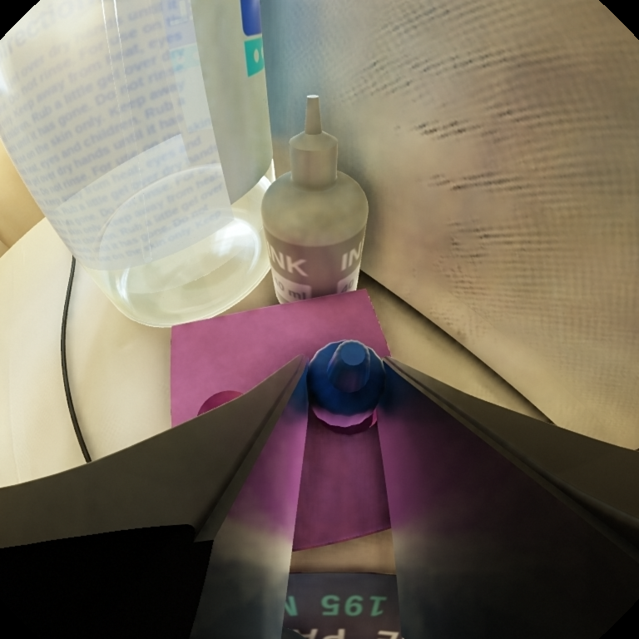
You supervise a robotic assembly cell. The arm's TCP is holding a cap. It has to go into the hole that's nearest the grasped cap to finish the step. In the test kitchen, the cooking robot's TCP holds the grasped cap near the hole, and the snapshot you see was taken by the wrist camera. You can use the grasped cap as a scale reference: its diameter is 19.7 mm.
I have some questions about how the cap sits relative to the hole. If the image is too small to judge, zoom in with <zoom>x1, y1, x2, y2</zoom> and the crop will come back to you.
<zoom>260, 300, 420, 460</zoom>
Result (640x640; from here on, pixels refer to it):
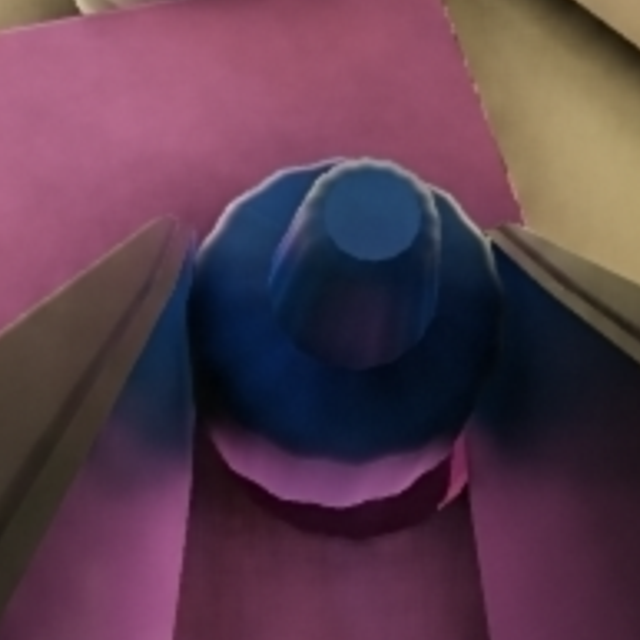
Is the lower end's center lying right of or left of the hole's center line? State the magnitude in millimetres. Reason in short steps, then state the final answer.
Lower end at [333, 360], hole at [351, 399]
Gap along the axis ≈ 8.8 mm
Pushed straight in, it lands at [324, 397]
Its miss has a component of 26.2 px left
Scale that way ≈ 13.34 px/mm
Offset = 26.2 / 13.34 = 2.0 mm
Answer: 2.0 mm left
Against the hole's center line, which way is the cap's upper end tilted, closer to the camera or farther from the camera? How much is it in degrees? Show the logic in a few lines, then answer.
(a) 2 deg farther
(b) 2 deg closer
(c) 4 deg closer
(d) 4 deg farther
If it were straight, the cap would be seen about 18° from end-on
It's seen about 14° from end-on
Its upper end leans 18 - 14 = 4° closer to the camera, so its lower end points farther from the camera
Answer: c
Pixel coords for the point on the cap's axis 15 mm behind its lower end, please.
[350, 297]
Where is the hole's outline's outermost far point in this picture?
[385, 272]
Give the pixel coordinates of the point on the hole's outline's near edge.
[312, 535]
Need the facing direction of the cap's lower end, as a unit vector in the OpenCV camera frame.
[0.01, 0.46, 0.89]
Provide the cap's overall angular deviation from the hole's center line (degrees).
4
